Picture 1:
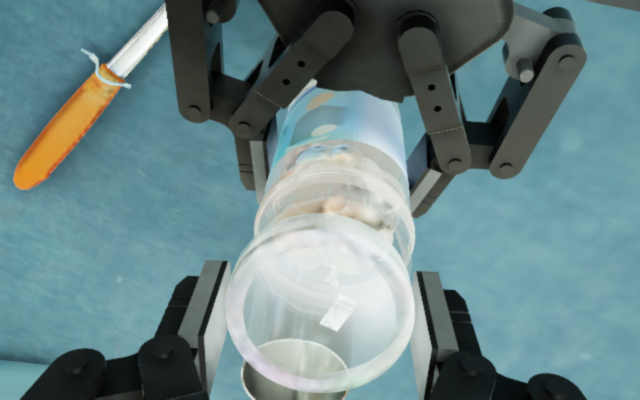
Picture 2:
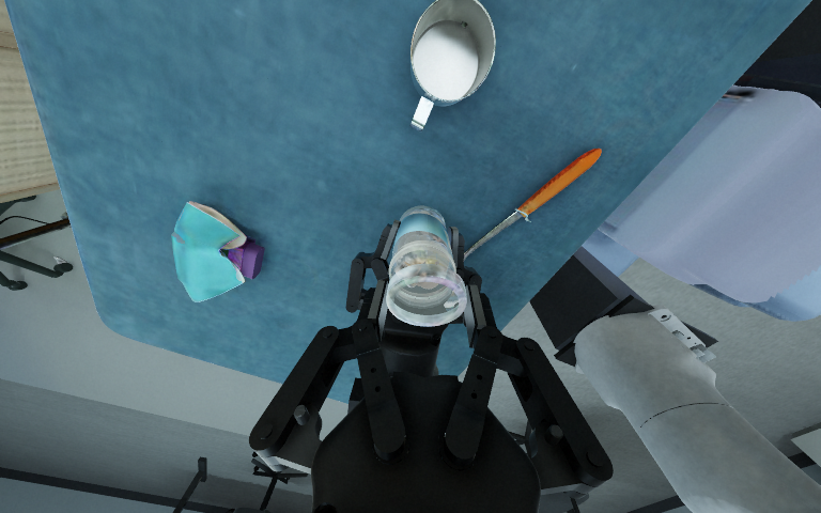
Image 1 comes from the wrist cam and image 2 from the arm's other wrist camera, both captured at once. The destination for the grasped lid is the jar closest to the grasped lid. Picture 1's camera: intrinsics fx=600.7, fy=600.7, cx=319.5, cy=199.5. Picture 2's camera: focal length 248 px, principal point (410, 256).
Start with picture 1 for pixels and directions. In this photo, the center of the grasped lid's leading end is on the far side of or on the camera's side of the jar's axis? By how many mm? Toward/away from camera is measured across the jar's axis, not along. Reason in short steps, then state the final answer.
Picture 1: leading end at (320, 296), jar at (329, 261)
Picture 2: leading end at (426, 292), jar at (423, 283)
Let g be the gap along the axis, d the offset away from picture 1's camera, and s the offset to the right in picture 1
s ≈ -2.0 mm
In picture 1 it looks 10.9 mm out along the axis: 0.6 g + 0.8 d + 0.01 s = 10.9
In picture 2 it looks 6.4 mm out along the axis: 0.6 g - 0.8 d - 0.05 s = 6.4
Solving: g = 14.4 mm, d = 2.9 mm
So: 2.9 mm to the far side
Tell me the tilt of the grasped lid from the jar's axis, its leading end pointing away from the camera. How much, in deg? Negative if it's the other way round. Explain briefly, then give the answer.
If it were straight, the grasped lid would be seen about 40° from end-on
It's seen about 30° from end-on
Its rear end leans 40 - 30 = 10° towards the camera, so its leading end points away from the camera
So: 10
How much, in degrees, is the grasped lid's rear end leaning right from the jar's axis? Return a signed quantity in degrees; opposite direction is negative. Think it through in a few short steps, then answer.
Leading end at (320, 296)
10 mm back along its center line: (319, 314)
If it were straight, that would be at (318, 319)
The difference has a component of 0.3 px right
At about 3.43 px/mm, that's 0.3 / 3.43 = 0.1 mm
Its rear end leans asin(0.1 / 10) = 1° that way, so its leading end points left
So: 1
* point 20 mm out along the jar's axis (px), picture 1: (326, 302)
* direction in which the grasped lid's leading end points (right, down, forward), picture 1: [0.04, -0.36, 0.93]
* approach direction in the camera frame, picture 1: [0.06, -0.51, 0.86]
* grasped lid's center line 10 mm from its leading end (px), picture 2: (426, 303)
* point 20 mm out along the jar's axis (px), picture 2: (423, 300)
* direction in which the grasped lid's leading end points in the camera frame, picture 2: [0.05, -0.65, 0.76]
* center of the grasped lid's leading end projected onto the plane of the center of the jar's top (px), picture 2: (426, 280)
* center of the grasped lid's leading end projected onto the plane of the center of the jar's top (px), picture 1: (323, 268)
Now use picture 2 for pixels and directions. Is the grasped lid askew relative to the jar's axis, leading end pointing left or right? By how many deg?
1 degree right
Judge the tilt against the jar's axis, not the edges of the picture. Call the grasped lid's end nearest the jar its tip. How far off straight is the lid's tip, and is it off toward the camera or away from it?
10°, toward the camera
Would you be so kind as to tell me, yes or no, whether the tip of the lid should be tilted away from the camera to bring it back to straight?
Yes
